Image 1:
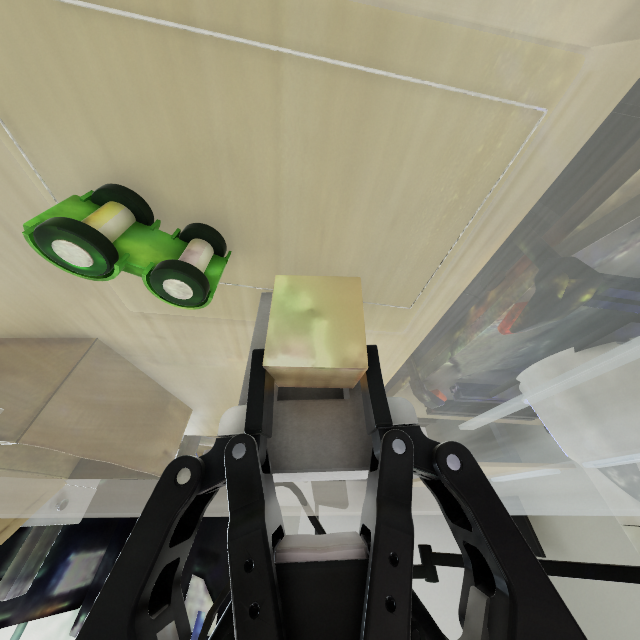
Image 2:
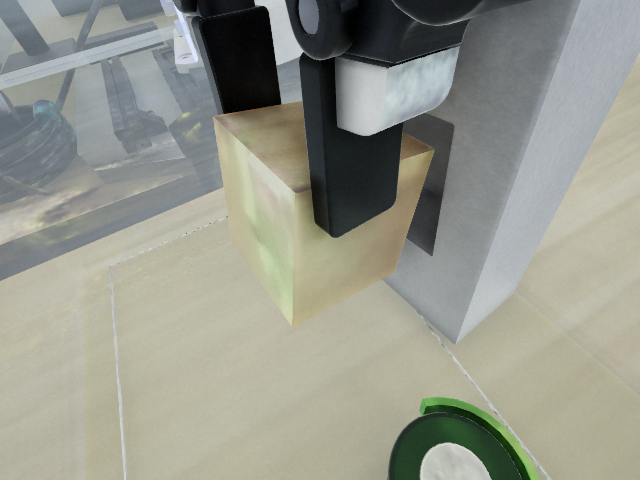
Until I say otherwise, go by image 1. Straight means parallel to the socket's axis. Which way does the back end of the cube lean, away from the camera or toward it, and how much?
Toward the camera, 13 degrees.

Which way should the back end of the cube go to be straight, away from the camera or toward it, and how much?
Away from the camera, 13 degrees.

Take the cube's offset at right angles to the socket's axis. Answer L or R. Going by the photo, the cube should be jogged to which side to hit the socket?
L

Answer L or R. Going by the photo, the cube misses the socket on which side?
R

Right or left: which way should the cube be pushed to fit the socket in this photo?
It should be pushed to the left.

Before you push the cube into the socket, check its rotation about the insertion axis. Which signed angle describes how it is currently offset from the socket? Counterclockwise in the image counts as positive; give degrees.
-3°

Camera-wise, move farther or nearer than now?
Nearer
